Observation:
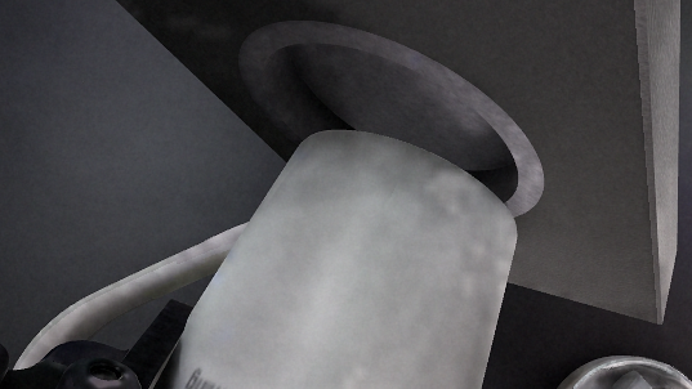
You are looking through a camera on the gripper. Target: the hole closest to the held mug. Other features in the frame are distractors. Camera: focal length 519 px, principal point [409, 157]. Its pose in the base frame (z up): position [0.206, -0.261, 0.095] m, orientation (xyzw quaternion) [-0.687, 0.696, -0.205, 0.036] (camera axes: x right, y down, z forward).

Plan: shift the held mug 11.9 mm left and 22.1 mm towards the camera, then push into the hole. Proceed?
Yes. It's already straight, so go ahead.

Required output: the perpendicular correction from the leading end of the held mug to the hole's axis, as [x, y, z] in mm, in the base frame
[5.8, 11.8, 21.4]

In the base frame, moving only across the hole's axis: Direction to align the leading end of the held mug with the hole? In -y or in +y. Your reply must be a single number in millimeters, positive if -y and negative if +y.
-11.8

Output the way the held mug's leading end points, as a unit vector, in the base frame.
[0.90, -0.43, -0.01]

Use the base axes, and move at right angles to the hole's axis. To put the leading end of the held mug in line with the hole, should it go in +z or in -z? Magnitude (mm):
+z, 21.4 mm

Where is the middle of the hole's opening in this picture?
[386, 141]

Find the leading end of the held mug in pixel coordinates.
[407, 195]

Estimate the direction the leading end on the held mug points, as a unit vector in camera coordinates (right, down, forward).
[0.36, -0.84, 0.41]

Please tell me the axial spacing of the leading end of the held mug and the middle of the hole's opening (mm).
3.4 mm

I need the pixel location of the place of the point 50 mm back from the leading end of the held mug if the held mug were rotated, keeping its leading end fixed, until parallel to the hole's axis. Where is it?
[335, 356]

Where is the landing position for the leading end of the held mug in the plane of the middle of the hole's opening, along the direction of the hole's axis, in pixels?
[411, 185]

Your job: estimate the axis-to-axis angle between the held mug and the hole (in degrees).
1 degree
